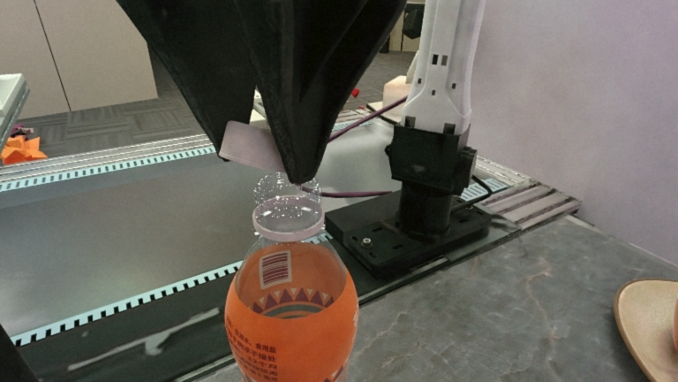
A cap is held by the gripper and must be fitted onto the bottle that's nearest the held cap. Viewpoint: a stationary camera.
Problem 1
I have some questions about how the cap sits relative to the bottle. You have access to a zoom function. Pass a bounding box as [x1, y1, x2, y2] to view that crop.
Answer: [180, 70, 400, 290]
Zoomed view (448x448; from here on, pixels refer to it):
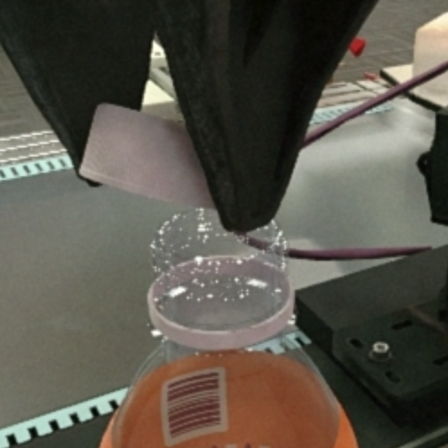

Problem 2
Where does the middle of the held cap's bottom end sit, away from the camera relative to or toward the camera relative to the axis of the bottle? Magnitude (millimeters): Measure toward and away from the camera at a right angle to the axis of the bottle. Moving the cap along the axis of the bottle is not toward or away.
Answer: 5.7 mm away

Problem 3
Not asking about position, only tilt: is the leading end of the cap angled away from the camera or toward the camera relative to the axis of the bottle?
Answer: toward

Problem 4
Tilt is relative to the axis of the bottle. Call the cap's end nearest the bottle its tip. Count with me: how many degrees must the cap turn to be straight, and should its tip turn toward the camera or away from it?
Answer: 20 degrees, away from the camera.

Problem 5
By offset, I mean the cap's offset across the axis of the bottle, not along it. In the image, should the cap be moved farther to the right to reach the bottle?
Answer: Yes

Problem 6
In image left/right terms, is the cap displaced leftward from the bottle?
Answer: Yes

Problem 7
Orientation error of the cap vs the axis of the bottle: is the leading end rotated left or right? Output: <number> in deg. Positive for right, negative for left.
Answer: -17

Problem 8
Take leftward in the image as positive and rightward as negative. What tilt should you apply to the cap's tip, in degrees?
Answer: -17°
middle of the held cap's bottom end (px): (158, 191)
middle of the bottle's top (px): (218, 233)
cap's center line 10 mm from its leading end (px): (170, 141)
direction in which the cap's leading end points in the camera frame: [-0.25, 0.96, 0.10]
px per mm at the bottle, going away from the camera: 2.4
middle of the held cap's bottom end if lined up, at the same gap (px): (217, 201)
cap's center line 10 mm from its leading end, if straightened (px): (154, 143)
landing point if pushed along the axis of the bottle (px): (161, 223)
